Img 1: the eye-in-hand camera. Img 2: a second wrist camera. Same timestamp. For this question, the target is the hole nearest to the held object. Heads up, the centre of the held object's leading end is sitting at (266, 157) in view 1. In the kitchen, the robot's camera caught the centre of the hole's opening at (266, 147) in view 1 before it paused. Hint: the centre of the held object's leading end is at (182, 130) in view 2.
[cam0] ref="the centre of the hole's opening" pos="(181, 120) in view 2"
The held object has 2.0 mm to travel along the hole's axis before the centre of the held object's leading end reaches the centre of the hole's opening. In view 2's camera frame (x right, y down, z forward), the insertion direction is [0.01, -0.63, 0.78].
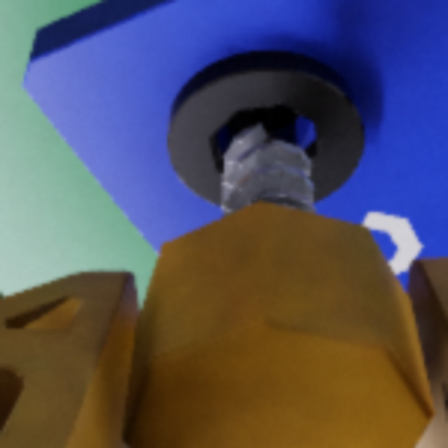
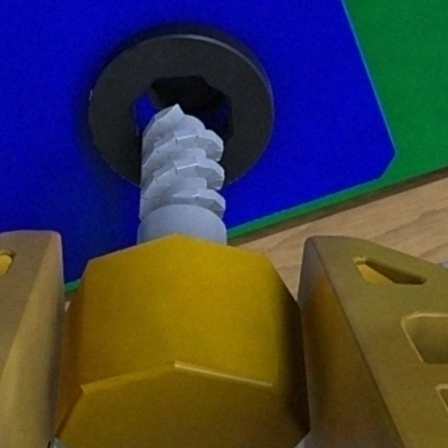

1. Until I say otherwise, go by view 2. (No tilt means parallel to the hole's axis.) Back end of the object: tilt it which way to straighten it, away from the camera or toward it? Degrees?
Toward the camera, 12°

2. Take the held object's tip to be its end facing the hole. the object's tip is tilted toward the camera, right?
yes

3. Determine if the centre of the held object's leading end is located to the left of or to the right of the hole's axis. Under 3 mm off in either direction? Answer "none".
none

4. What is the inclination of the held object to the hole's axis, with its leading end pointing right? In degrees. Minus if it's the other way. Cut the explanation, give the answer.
0
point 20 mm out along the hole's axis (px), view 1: (273, 273)
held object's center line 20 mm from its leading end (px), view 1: (270, 257)
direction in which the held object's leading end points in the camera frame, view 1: [0.02, -0.34, 0.94]
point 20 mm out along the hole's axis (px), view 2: (180, 211)
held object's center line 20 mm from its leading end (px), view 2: (181, 250)
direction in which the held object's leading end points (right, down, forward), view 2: [0.01, -0.77, 0.63]
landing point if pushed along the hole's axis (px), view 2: (182, 122)
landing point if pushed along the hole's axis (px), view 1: (265, 145)

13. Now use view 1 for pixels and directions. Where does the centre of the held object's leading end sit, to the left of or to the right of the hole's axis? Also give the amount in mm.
0.1 mm left

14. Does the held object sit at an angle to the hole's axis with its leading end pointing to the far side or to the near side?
far side

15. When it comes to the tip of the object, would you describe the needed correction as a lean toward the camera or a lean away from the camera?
Toward
